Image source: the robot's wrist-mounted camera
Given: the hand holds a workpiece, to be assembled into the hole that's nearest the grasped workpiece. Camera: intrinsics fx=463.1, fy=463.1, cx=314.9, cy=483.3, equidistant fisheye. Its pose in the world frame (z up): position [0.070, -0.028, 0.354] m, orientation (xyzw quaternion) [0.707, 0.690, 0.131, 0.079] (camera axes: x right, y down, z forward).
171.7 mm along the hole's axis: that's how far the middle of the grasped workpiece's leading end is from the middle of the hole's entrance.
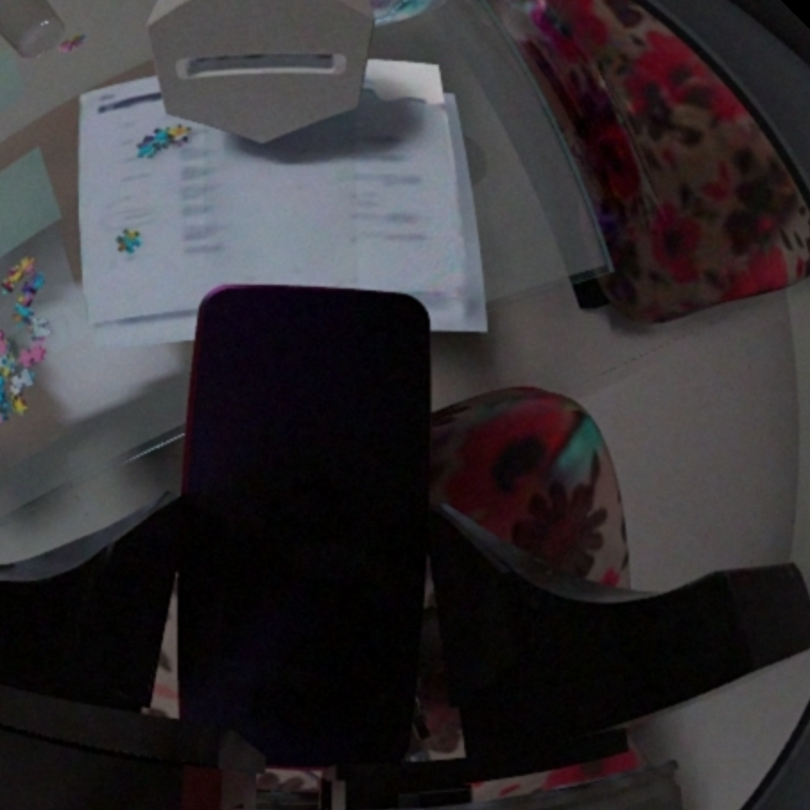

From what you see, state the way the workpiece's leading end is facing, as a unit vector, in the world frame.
[-0.93, 0.09, -0.35]
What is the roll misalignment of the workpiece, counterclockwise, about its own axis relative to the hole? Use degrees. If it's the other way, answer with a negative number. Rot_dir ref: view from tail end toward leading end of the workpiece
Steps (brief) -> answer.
Across its leading end, its midline runs from [218, 286] to [413, 297]
Matched to the hole, that would run from [218, 285] to [412, 298]
So it's rolled about 2° counterclockwise
=> 2
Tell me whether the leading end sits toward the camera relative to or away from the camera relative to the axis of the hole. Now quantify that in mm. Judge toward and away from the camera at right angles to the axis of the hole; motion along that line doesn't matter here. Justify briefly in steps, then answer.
Leading end at [316, 289], hole at [260, 63]
Gap along the axis ≈ 171.7 mm
Pushed straight in, it lands at [302, 49]
Its miss has a component of 13.5 px toward the camera
Scale that way ≈ 1.34 px/mm
Offset = 13.5 / 1.34 = 10.1 mm
=> toward, 10.1 mm
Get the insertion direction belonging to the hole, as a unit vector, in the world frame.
[-0.91, 0.00, -0.41]
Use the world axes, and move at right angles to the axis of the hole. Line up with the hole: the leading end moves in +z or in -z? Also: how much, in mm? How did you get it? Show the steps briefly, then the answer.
Move right ≈ -23.5 mm, along [0.00, 1.00, 0.01]
Move away from the camera ≈ 10.1 mm, along [0.41, 0.01, -0.91]
z: -23.5 × 0.01 + 10.1 × -0.91 = -9.4 mm
=> -z, 9.4 mm
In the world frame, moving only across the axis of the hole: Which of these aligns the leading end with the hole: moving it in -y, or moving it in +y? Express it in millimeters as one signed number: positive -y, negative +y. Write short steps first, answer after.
Move right ≈ -23.5 mm, along [0.00, 1.00, 0.01]
Move away from the camera ≈ 10.1 mm, along [0.41, 0.01, -0.91]
y: -23.5 × 1.0 + 10.1 × 0.01 = -23.4 mm
=> 23.4
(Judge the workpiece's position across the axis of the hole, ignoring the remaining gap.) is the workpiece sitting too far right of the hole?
yes
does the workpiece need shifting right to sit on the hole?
no
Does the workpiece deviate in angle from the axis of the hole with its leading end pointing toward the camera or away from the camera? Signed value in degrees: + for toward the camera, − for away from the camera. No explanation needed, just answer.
4
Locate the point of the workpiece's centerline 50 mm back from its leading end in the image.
[309, 424]
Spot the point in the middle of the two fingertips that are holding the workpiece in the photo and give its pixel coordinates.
[305, 496]
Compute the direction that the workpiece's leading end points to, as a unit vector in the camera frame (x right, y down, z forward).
[0.05, -1.00, 0.06]
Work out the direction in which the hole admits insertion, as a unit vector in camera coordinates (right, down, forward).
[-0.04, -0.99, 0.12]
